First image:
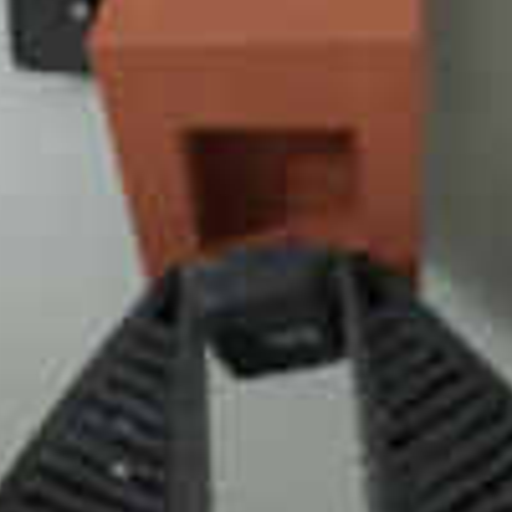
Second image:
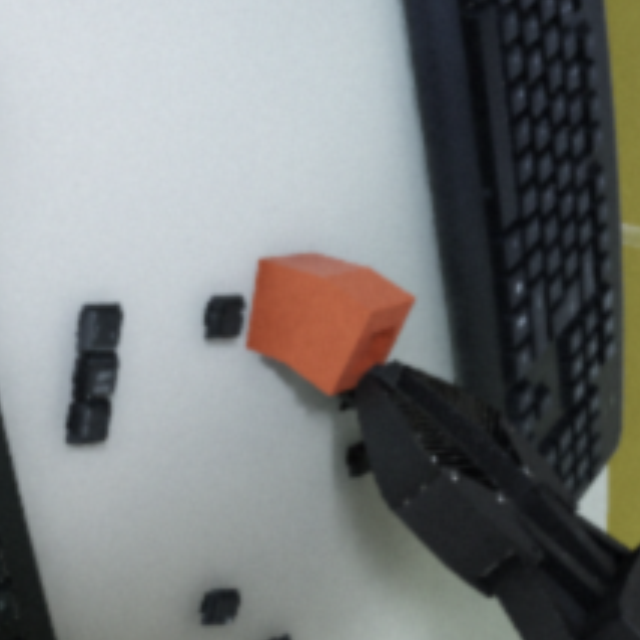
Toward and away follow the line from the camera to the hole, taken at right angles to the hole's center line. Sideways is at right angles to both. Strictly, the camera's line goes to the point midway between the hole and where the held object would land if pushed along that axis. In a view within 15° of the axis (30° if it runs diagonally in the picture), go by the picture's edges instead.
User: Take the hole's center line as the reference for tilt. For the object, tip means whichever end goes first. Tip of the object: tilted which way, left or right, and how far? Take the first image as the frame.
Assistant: 8° to the left
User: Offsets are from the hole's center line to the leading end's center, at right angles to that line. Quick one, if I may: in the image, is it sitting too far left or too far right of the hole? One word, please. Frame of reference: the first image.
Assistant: right
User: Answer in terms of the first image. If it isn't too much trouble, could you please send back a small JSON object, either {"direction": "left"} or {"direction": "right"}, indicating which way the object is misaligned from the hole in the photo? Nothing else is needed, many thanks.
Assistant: {"direction": "right"}
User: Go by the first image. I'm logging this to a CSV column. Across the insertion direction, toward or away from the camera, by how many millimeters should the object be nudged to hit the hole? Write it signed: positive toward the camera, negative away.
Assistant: 10.3
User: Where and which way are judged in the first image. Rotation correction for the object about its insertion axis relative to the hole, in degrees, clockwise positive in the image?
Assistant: +8
